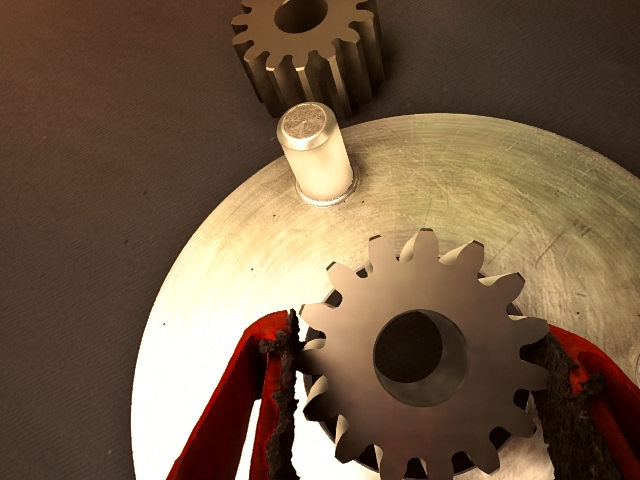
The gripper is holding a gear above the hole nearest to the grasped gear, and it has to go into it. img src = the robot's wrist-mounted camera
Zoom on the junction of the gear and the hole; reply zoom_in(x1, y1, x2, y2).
zoom_in(160, 90, 550, 480)
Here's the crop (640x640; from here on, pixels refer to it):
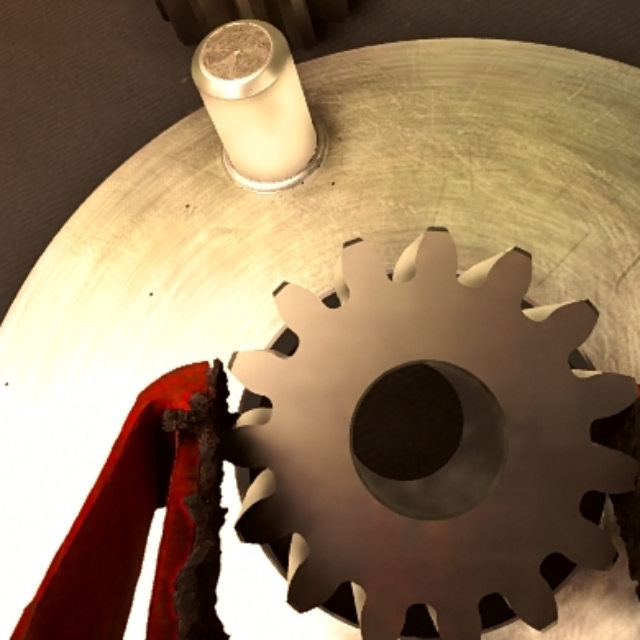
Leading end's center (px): [402, 419]
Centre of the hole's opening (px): [416, 436]
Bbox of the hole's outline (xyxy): [236, 269, 614, 638]
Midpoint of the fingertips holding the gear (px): [413, 424]
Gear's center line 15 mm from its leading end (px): [416, 430]
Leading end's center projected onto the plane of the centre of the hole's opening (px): [410, 444]
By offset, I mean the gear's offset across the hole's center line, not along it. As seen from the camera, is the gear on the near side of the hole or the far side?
near
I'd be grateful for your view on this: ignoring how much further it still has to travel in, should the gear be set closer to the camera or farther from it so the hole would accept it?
farther
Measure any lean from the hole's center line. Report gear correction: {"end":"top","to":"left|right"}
{"end":"top","to":"left"}
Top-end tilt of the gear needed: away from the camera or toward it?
The top end needs tilting 23.3° away from the camera.
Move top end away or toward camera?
away
